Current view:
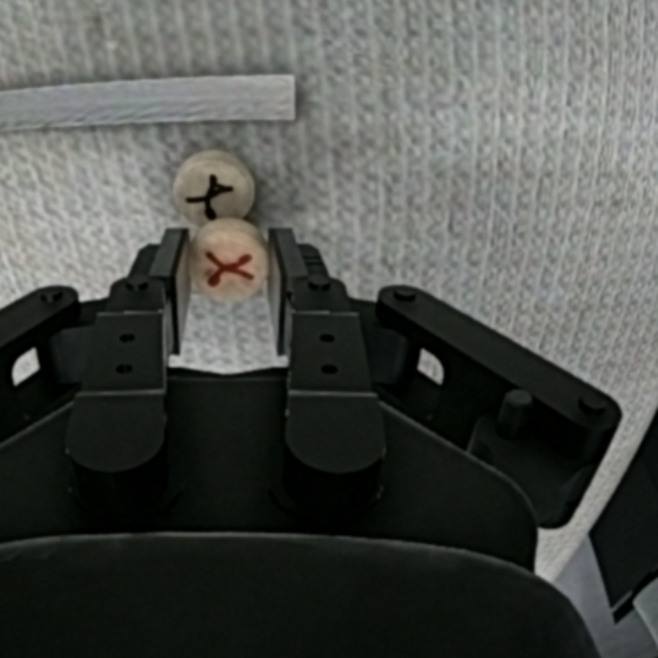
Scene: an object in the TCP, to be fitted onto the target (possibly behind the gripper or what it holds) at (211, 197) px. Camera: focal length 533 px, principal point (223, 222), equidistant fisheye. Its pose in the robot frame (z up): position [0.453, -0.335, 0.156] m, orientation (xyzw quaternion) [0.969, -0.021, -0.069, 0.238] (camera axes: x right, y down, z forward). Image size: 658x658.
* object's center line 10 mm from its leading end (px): (228, 266)
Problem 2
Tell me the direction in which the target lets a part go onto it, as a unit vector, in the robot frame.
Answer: [0.00, 0.00, -1.00]
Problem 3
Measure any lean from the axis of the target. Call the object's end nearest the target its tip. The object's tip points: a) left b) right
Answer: a
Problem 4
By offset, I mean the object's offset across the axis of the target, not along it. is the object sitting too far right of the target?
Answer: yes
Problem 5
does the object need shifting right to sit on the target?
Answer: no
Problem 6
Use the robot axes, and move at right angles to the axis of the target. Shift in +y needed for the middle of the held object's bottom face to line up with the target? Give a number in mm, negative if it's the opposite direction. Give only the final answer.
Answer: 16
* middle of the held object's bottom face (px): (228, 251)
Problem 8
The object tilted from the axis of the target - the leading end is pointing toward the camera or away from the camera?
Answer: away
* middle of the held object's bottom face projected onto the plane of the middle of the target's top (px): (230, 244)
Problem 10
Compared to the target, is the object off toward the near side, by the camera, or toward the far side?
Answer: Toward the far side, 14 mm.
